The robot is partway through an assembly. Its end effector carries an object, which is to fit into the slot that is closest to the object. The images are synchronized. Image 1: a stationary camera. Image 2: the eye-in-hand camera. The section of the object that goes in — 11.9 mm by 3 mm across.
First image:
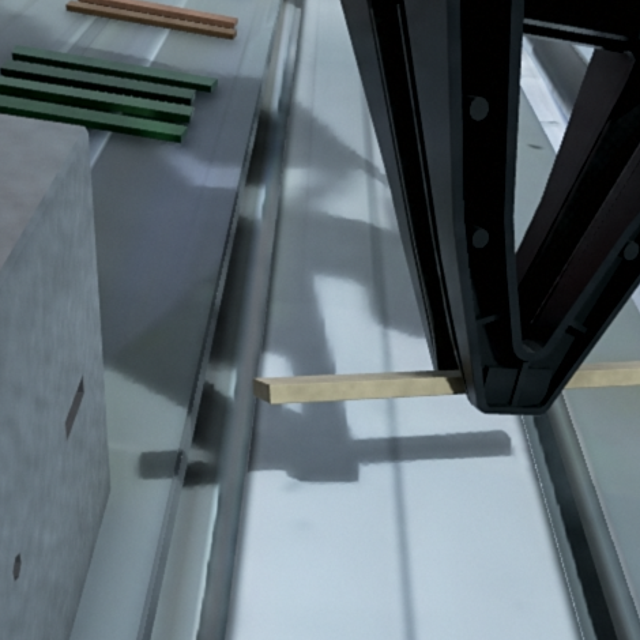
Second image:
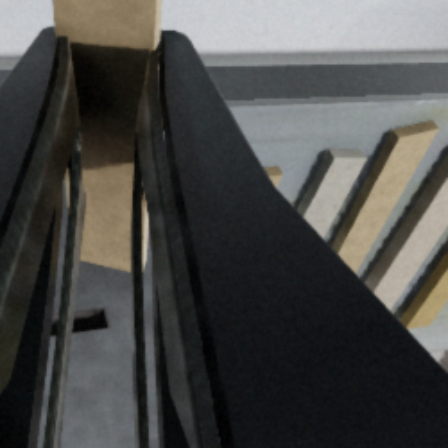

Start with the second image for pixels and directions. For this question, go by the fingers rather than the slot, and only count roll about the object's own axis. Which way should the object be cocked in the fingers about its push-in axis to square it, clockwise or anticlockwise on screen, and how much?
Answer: anticlockwise, 14°

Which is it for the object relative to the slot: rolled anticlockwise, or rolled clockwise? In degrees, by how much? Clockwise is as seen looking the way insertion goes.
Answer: Clockwise, 30 degrees

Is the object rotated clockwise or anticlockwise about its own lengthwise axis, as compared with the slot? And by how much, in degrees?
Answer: Clockwise, 30 degrees

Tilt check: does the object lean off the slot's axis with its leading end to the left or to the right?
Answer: Right

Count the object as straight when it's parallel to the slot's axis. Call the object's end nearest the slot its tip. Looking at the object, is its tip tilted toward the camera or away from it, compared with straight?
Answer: away

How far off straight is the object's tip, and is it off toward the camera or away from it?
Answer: 8°, away from the camera

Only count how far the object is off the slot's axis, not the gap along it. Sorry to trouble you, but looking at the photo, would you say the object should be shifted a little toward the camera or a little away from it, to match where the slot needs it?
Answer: away
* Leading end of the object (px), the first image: [258, 390]
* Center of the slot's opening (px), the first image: [75, 407]
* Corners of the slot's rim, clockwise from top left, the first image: [82, 375], [84, 393], [67, 440], [65, 422]
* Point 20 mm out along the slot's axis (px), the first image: [200, 419]
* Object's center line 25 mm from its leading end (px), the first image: [403, 383]
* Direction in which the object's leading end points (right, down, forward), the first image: [-0.95, 0.09, -0.29]
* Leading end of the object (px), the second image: [108, 259]
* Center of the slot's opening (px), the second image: [72, 322]
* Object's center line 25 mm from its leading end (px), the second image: [106, 161]
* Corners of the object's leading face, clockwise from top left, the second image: [76, 241], [146, 259], [142, 278], [70, 258]
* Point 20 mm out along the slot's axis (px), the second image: [94, 255]
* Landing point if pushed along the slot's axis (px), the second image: [74, 359]
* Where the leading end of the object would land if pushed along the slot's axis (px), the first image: [73, 370]

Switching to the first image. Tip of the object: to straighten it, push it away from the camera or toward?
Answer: Away

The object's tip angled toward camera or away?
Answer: toward
